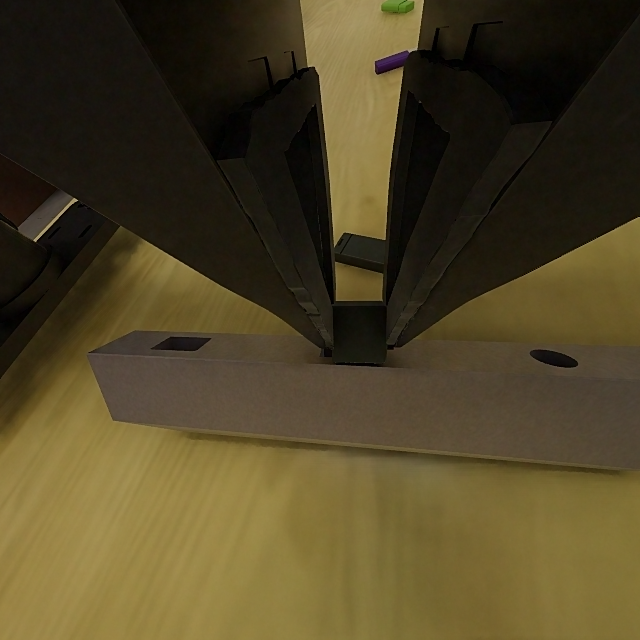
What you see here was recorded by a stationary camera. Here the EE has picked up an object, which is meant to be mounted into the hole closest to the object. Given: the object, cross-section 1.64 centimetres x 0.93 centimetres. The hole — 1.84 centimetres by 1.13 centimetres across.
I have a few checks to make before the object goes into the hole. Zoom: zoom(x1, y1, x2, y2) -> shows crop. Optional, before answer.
zoom(310, 240, 470, 400)
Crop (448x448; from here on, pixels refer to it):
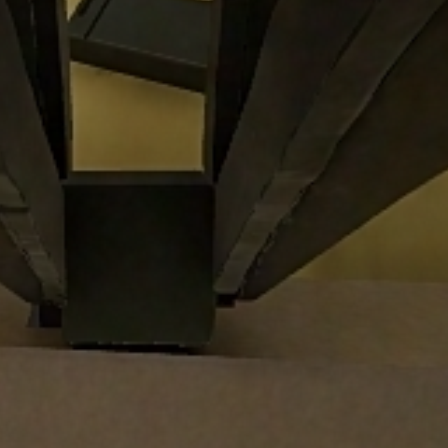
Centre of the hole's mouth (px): (106, 307)
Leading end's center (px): (136, 329)
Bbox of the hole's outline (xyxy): [25, 285, 186, 334]
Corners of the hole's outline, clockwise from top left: (38, 285), (180, 290), (186, 334), (25, 327)
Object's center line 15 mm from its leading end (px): (137, 199)
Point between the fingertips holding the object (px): (137, 257)
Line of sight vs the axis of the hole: 63 degrees
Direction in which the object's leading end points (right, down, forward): [0.04, 0.97, 0.25]
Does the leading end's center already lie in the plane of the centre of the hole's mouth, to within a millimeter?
Yes
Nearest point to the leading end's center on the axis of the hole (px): (106, 302)
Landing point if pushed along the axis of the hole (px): (136, 335)
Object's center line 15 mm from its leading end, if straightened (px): (139, 204)
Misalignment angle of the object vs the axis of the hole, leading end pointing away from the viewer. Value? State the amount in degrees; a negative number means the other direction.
-6
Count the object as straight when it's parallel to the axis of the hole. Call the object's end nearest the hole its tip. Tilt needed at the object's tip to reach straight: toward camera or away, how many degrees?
Away, 6°
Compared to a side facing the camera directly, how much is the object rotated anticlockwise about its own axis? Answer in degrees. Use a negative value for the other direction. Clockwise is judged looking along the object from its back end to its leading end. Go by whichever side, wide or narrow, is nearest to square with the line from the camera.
1
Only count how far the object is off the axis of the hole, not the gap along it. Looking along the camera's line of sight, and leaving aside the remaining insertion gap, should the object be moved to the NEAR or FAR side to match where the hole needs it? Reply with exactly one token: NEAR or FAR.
FAR
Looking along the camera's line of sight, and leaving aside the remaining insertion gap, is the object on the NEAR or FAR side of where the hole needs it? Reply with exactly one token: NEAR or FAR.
NEAR
